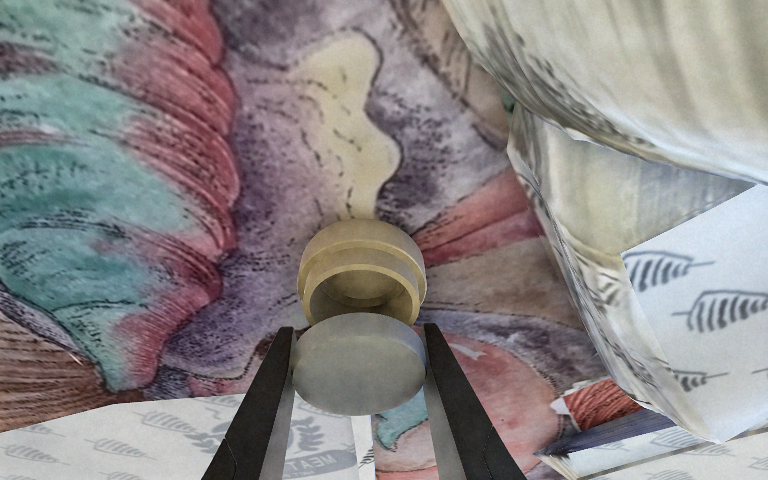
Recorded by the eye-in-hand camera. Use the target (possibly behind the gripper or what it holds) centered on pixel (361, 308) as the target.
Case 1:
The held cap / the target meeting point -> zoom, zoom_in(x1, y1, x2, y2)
zoom_in(250, 200, 500, 450)
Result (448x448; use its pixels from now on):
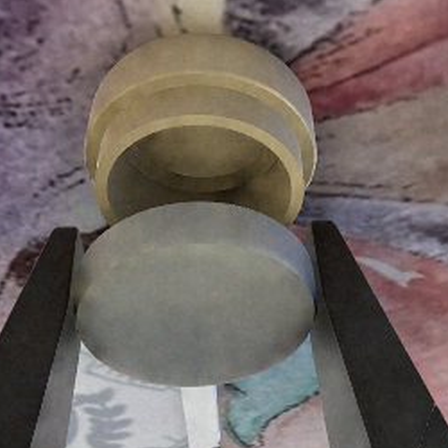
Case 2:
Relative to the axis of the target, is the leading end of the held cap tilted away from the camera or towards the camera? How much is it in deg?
1° away
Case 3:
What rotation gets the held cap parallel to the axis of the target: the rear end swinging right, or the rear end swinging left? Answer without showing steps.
Left
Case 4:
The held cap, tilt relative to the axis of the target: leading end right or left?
Left
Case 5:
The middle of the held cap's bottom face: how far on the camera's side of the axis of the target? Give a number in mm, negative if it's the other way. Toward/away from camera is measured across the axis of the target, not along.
-16
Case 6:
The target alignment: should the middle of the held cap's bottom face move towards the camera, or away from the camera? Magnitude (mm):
16 mm towards
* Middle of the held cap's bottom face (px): [195, 280]
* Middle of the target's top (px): [199, 194]
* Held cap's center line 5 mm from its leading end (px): [196, 305]
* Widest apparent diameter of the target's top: 211 px
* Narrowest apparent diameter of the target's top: 146 px
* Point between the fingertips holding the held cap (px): [186, 235]
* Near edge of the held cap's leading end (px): [199, 199]
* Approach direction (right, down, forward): [-0.01, -0.61, 0.79]
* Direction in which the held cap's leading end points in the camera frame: [-0.06, -0.61, 0.79]
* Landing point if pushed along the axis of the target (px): [196, 259]
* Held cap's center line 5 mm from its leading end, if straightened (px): [194, 305]
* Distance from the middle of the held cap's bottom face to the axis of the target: 16 mm
